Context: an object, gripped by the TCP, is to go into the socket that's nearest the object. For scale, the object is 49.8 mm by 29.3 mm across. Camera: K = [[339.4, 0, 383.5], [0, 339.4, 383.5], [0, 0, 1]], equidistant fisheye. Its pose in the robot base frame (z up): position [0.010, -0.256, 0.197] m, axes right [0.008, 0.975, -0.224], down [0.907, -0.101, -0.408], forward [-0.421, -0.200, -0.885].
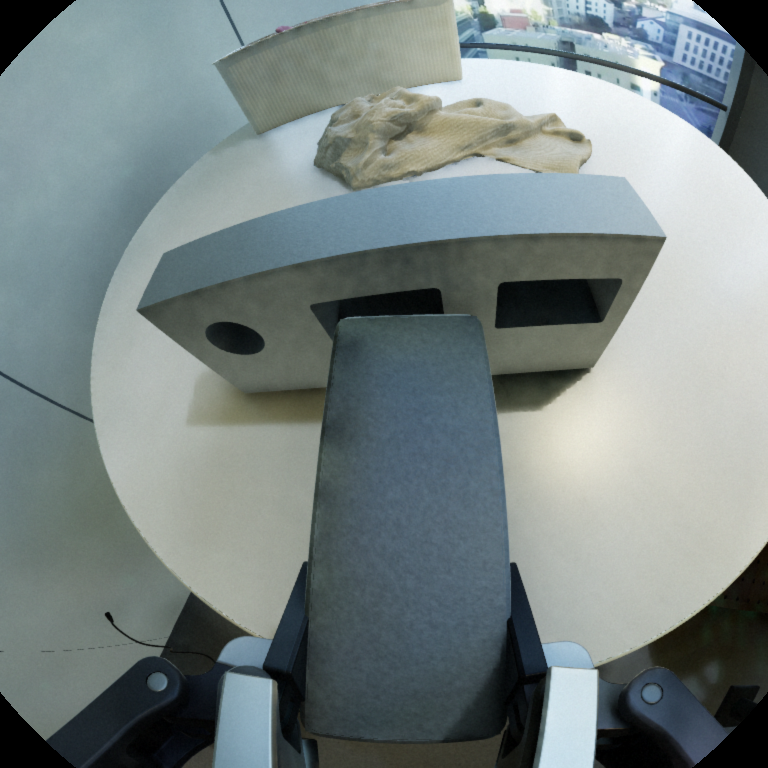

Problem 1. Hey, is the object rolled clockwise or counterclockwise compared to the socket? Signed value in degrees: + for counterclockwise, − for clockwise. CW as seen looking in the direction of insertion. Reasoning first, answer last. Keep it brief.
Across its leading end, its midline runs from x=348, y=340 to x=471, y=338
Matched to the socket, that would run from x=350, y=346 to x=471, y=332
So it's rolled about 9° clockwise
Answer: -9

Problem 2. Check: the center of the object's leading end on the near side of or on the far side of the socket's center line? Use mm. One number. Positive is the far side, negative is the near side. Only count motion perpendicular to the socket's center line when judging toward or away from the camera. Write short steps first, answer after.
Leading end at x=410, y=339, socket at x=380, y=318
Gap along the axis ≈ 12.4 mm
Pushed straight in, it lands at x=409, y=312
Its miss has a component of 6.7 px to the near side
Scale that way ≈ 1.49 px/mm
Offset = 6.7 / 1.49 = 4.5 mm
Answer: -4.5

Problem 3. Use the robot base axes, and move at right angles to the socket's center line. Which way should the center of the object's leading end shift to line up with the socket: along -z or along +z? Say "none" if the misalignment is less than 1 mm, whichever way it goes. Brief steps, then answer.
Move right ≈ -11.4 mm, along [0.03, 0.98, -0.20]
Move to the far side ≈ 4.5 mm, along [-0.01, -0.20, -0.98]
z: -11.4 × -0.2 + 4.5 × -0.98 = -2.1 mm
Answer: -z

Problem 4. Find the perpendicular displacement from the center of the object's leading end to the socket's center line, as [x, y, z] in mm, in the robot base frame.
[-0.4, -12.1, -2.1]

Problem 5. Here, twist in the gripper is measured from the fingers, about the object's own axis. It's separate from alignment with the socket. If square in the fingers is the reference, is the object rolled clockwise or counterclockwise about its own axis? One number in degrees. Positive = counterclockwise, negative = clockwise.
0

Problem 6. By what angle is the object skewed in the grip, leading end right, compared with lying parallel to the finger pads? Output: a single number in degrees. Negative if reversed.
0

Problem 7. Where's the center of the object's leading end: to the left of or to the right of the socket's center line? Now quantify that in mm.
right, 11.4 mm

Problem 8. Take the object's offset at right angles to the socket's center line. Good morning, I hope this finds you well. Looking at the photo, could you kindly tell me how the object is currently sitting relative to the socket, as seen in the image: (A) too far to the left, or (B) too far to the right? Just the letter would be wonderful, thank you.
B

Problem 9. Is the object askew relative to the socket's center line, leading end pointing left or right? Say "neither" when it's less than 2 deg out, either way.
neither

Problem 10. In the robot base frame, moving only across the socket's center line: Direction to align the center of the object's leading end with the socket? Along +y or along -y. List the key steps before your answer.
Move right ≈ -11.4 mm, along [0.03, 0.98, -0.20]
Move to the far side ≈ 4.5 mm, along [-0.01, -0.20, -0.98]
y: -11.4 × 0.98 + 4.5 × -0.2 = -12.1 mm
Answer: -y

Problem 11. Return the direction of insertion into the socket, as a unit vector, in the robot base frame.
[-1.00, 0.03, 0.00]

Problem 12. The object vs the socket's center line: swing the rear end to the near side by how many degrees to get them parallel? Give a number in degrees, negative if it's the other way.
-7

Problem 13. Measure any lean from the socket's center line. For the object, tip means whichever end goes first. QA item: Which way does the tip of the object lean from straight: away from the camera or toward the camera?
The tip leans 7° away from the camera.
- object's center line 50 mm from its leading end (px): x=410, y=471
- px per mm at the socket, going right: 2.5
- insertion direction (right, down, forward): [0.03, -0.91, 0.41]
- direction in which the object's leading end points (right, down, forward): [0.03, -0.85, 0.53]
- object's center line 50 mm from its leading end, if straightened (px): x=410, y=476
